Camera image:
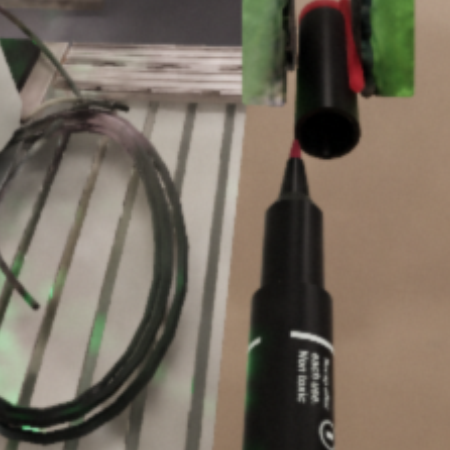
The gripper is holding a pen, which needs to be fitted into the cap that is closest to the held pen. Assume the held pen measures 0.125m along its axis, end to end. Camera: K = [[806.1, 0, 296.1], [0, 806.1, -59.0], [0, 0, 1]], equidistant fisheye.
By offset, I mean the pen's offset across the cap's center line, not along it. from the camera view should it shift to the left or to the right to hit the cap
to the right

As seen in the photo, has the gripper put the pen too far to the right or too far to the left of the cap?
It has put it too far to the left.

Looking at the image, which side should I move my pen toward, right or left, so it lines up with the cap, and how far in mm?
Right, 5.0 mm

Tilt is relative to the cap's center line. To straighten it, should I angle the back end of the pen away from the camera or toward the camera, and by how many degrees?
Toward the camera, 7 degrees
